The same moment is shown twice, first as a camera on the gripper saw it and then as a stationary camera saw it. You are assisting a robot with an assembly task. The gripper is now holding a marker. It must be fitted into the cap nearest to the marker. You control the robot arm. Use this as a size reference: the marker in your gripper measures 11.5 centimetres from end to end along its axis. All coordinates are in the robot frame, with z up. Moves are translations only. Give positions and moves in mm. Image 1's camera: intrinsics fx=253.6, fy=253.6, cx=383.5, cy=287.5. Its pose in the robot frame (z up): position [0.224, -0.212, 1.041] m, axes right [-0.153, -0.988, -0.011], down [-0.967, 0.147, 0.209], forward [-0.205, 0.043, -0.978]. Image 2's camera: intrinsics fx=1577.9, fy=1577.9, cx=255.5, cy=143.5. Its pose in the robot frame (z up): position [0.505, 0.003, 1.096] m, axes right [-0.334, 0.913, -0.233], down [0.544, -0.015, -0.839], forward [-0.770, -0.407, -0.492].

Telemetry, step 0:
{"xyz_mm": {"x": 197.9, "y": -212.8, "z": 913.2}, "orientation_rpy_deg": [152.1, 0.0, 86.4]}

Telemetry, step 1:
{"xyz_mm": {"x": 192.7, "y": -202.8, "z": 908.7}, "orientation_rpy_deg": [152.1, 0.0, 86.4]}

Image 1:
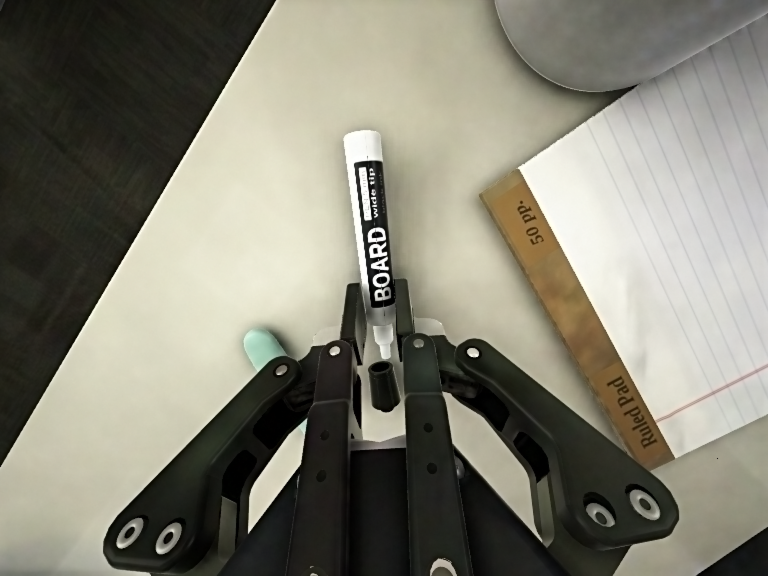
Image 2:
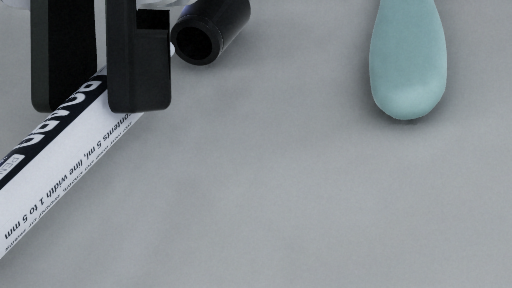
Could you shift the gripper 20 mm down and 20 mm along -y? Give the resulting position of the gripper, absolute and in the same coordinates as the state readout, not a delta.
{"x": 192.7, "y": -222.8, "z": 888.7}
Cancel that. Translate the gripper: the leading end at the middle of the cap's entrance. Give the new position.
{"x": 185.9, "y": -198.1, "z": 905.7}
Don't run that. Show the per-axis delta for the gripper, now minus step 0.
{"x": -5.2, "y": 10.0, "z": -4.5}
